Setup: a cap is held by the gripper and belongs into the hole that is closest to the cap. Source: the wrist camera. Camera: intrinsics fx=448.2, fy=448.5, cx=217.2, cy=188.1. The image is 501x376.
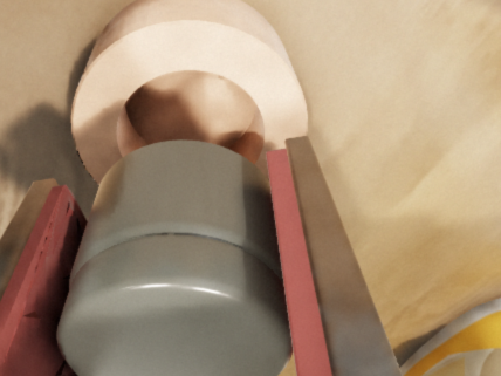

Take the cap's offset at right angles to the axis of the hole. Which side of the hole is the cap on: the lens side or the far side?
the lens side
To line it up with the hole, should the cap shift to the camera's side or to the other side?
the other side
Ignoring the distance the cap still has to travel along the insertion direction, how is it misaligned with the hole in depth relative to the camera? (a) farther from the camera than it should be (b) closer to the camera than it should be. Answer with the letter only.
b
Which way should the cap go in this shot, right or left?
It should go right.
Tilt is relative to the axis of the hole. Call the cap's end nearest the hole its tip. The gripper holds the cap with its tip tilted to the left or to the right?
The tip is tilted to the right.
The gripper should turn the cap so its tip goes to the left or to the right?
So the tip goes to the left.
